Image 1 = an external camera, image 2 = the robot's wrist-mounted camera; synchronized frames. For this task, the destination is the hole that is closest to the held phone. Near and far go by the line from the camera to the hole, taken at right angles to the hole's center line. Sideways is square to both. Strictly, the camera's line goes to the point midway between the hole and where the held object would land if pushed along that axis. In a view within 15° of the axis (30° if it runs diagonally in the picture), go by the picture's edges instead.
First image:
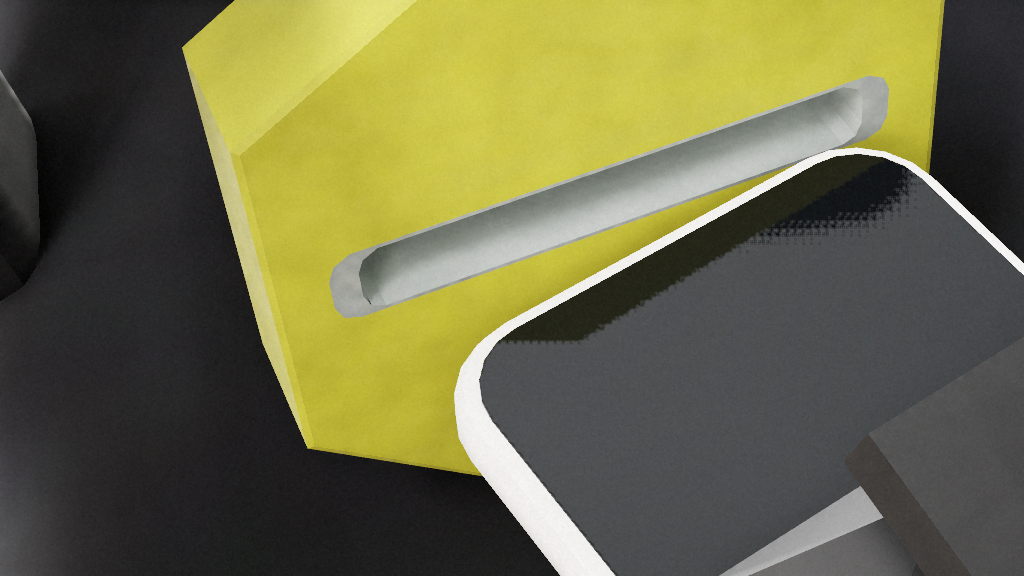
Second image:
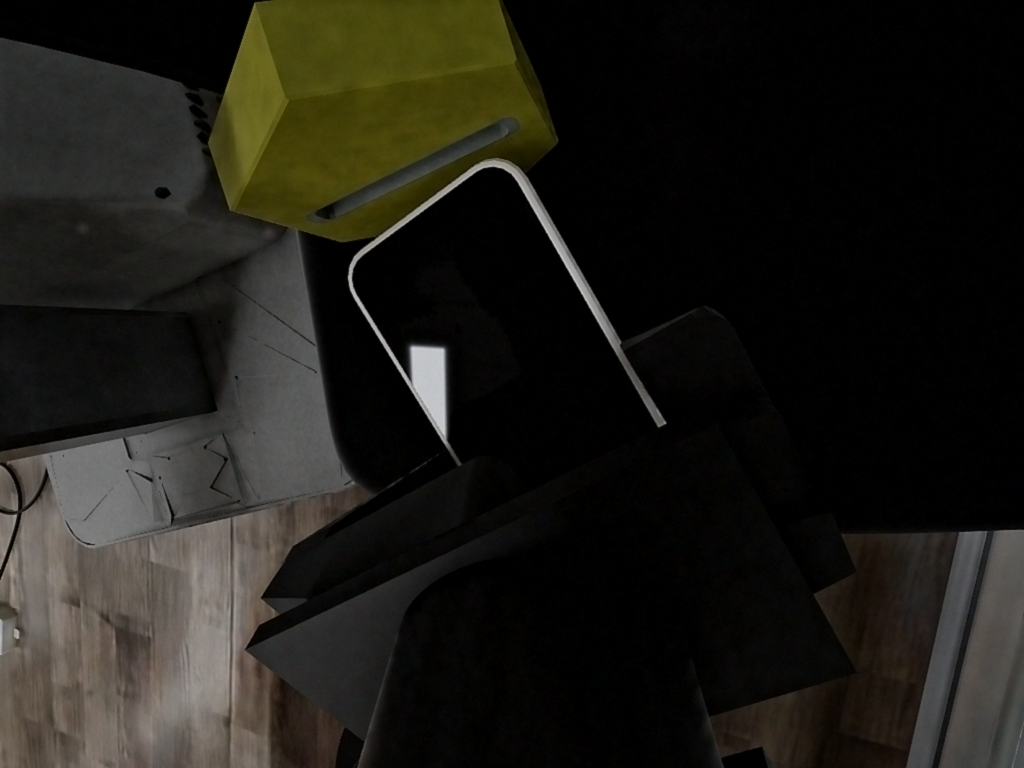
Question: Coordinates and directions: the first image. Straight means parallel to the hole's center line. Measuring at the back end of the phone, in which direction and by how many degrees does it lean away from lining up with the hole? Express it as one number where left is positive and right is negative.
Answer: -8°
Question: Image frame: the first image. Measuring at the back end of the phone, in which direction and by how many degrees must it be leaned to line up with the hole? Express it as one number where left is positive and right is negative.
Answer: +8°
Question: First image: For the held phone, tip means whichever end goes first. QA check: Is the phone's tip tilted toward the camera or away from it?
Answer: The tip is tilted 11° toward the camera.
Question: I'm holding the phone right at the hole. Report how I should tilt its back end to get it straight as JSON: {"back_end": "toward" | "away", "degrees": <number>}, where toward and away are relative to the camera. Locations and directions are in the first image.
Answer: {"back_end": "toward", "degrees": 11}
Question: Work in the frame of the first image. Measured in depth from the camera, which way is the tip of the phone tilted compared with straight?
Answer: Toward the camera
